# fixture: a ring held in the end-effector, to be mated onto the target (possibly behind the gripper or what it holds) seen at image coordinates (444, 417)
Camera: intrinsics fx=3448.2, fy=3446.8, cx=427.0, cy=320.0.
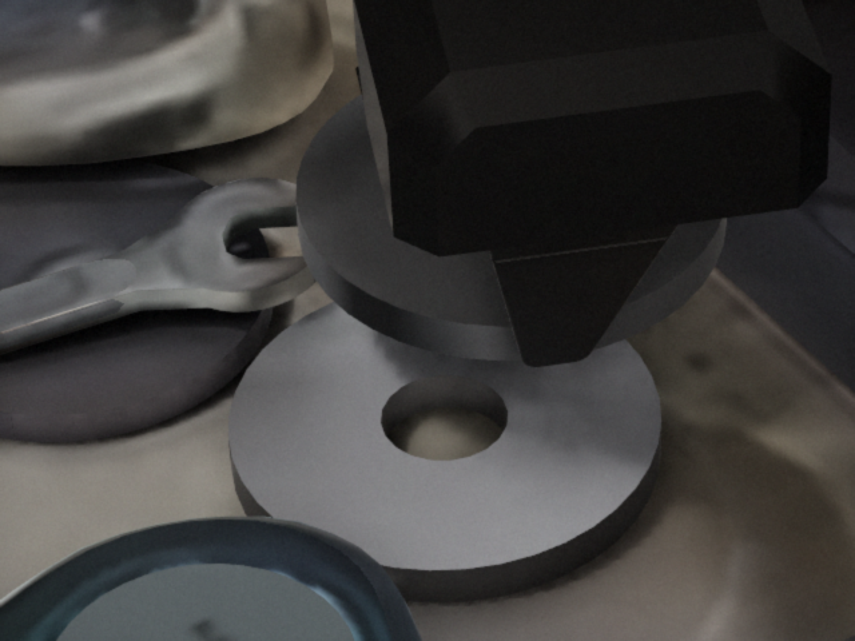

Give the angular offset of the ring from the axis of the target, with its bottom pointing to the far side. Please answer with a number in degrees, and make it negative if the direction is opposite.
1
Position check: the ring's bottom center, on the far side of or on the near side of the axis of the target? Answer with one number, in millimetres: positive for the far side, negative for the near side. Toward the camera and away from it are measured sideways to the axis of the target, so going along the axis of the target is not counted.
28
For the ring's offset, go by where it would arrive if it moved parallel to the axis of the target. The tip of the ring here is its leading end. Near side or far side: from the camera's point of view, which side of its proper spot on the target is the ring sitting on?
Far side
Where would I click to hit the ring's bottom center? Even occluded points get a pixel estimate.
(511, 217)
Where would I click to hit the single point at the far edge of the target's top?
(440, 277)
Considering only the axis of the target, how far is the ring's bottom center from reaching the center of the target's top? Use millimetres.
21 mm
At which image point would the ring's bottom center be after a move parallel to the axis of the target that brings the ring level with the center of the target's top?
(514, 309)
